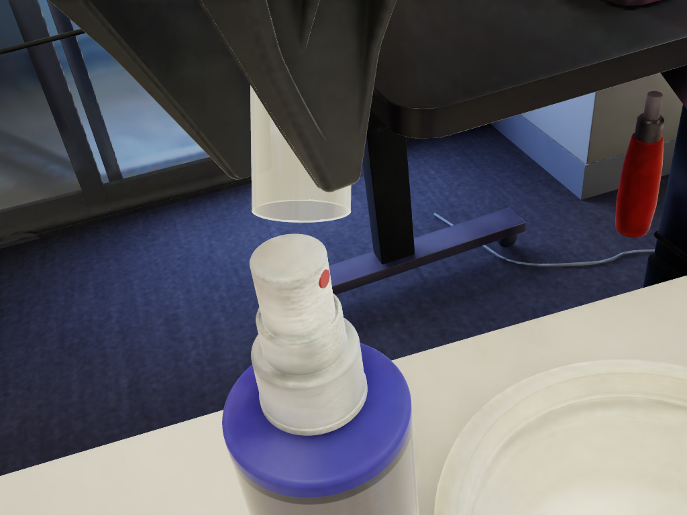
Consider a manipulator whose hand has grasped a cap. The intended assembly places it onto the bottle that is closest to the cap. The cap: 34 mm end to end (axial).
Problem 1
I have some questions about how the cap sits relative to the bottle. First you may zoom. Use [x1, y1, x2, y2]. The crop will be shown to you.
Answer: [210, 150, 410, 350]
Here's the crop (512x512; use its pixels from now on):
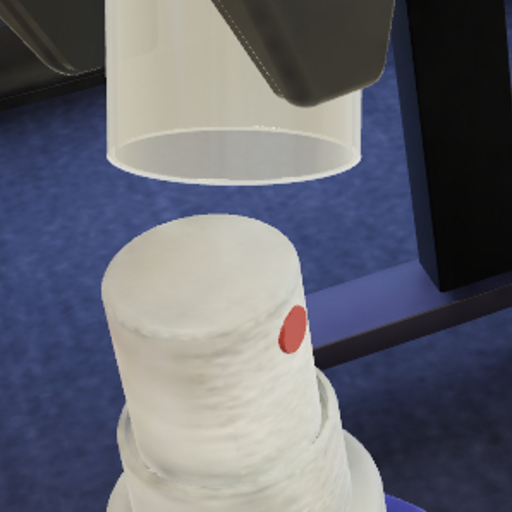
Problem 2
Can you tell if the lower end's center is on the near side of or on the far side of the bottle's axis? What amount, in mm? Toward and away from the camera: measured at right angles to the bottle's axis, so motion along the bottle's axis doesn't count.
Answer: 7 mm to the far side
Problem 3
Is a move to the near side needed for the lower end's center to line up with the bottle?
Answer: Yes
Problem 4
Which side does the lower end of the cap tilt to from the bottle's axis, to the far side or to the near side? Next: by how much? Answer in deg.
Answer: 20° to the near side
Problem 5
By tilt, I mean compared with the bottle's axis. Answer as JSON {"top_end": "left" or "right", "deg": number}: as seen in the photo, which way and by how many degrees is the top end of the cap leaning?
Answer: {"top_end": "right", "deg": 10}
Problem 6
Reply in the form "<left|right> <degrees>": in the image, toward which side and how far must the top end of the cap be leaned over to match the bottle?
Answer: left 10
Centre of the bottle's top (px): (199, 268)
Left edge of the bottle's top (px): (99, 286)
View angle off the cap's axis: 77°
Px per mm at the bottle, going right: 11.6
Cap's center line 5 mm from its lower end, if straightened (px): (226, 107)
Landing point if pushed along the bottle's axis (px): (244, 212)
